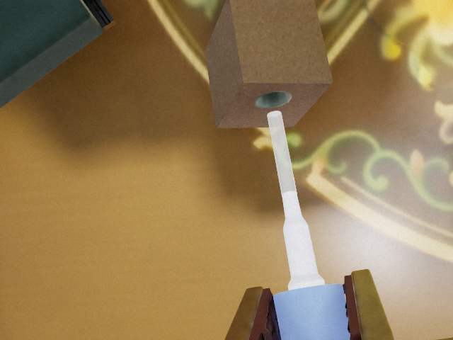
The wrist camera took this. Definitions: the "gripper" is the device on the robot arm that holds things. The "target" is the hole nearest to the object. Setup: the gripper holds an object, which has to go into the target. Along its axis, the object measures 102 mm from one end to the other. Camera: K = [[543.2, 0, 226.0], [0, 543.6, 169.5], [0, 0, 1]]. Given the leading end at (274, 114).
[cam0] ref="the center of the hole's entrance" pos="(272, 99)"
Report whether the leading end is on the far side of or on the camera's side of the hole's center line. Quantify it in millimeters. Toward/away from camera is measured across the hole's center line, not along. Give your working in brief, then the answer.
Leading end at (274, 114), hole at (272, 99)
Gap along the axis ≈ 2.9 mm
Pushed straight in, it lands at (272, 106)
Its miss has a component of 6.1 px away from the camera
Scale that way ≈ 1.3 px/mm
Offset = 6.1 / 1.3 = 4.7 mm
=> 4.7 mm to the far side
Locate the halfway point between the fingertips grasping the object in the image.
(312, 307)
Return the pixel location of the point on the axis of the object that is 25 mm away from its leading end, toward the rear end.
(287, 186)
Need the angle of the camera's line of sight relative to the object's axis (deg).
67
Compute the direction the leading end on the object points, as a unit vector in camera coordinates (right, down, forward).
[-0.14, -0.94, 0.31]
